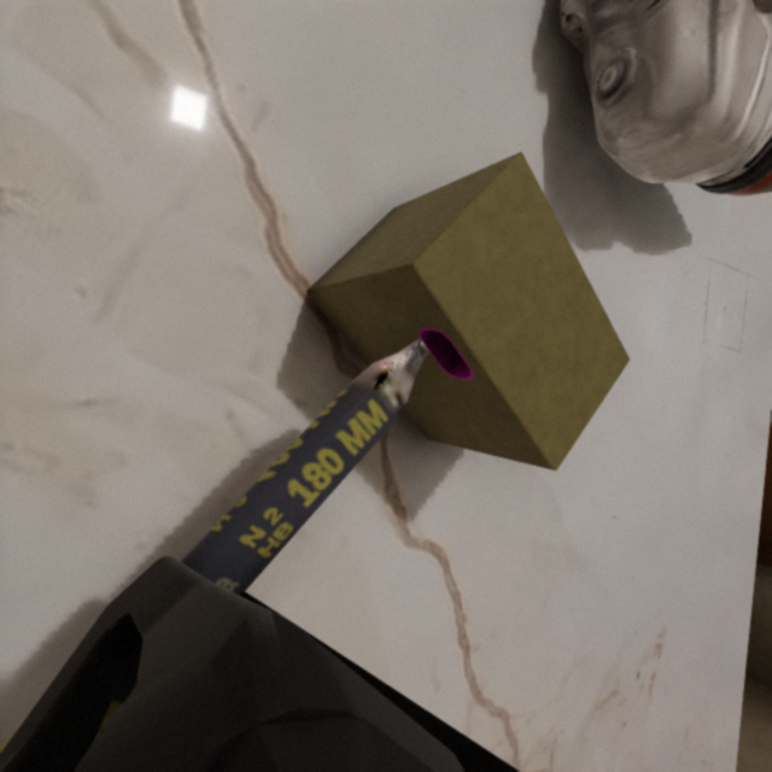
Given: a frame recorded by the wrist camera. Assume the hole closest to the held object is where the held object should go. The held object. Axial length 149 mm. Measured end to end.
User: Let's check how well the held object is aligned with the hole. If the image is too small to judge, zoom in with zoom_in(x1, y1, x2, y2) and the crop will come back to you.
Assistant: zoom_in(260, 220, 610, 570)
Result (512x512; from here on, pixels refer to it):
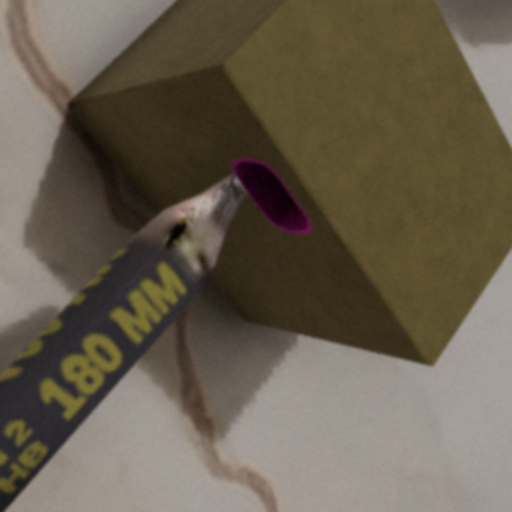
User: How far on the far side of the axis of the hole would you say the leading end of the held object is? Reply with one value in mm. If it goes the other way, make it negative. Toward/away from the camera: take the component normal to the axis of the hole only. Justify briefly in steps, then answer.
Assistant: Leading end at (239, 183), hole at (271, 197)
Gap along the axis ≈ 6.7 mm
Pushed straight in, it lands at (263, 155)
Its miss has a component of 26.8 px to the near side
Scale that way ≈ 2.85 px/mm
Offset = 26.8 / 2.85 = 9.4 mm
Answer: -9.4
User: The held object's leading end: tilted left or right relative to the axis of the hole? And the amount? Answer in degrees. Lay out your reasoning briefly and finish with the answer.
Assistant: Leading end at (239, 183)
30 mm back along its center line: (111, 322)
If it were straight, that would be at (115, 324)
The difference has a component of 4.3 px left
At about 6.91 px/mm, that's 4.3 / 6.91 = 0.6 mm
Its tail end leans asin(0.6 / 30) = 1° that way, so its leading end points right
Answer: 1 degree right
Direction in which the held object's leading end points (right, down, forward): [0.64, -0.70, 0.32]
